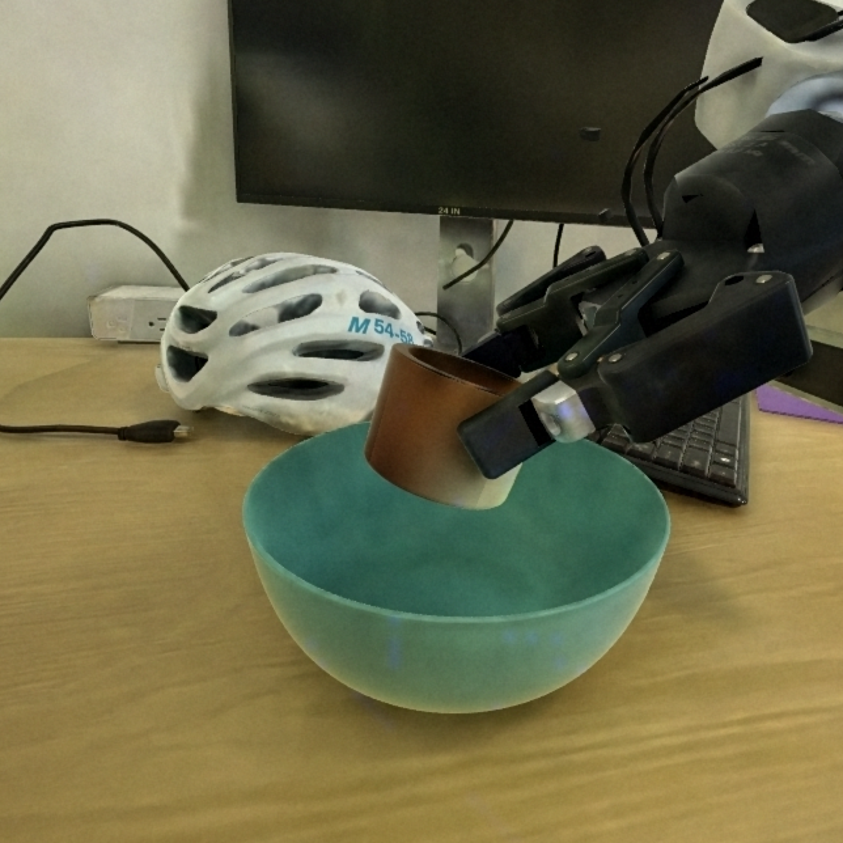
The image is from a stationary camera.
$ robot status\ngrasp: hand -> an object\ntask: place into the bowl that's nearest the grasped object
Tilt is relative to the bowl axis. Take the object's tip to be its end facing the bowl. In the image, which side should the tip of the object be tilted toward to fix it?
Right
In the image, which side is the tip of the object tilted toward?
Left
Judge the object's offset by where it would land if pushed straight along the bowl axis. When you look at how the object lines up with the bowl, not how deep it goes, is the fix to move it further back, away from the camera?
Yes
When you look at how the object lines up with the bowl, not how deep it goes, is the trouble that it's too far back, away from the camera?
No
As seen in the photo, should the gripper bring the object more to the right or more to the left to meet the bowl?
It should bring it more to the right.
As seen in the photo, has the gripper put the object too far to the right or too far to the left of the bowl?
It has put it too far to the left.
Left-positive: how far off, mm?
11.0 mm
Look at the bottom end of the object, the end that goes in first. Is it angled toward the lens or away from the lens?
toward
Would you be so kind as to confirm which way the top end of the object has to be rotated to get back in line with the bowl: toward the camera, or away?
Toward
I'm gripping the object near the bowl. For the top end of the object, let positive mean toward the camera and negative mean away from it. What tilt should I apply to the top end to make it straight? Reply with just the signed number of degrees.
6
